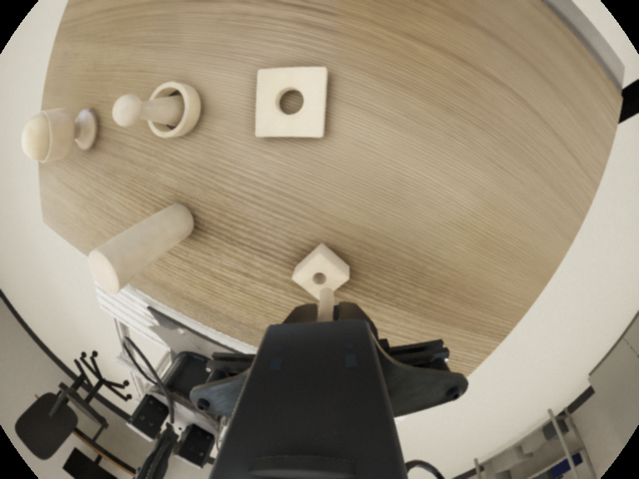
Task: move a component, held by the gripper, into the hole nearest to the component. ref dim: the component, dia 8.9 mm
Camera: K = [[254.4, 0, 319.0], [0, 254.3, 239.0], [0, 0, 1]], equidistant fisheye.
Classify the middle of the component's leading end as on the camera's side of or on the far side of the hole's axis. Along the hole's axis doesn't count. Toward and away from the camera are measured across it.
camera's side
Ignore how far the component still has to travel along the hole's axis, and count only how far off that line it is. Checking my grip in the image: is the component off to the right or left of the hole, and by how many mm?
Right, 6.2 mm
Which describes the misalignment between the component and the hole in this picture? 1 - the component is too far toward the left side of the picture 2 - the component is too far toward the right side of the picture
2
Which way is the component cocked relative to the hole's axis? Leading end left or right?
left
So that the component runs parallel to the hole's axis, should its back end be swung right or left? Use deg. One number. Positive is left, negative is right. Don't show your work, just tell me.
5
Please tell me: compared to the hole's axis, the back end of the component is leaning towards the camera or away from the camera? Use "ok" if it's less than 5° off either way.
ok
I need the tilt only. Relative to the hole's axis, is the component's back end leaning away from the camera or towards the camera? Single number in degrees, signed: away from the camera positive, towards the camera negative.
-1
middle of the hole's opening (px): x=319, y=278
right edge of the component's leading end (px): x=333, y=293
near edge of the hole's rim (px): x=320, y=273
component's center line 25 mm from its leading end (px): x=327, y=318
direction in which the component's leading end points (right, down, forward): [0.01, -0.40, 0.92]
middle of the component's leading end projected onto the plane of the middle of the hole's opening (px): x=328, y=276
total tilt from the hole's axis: 5°
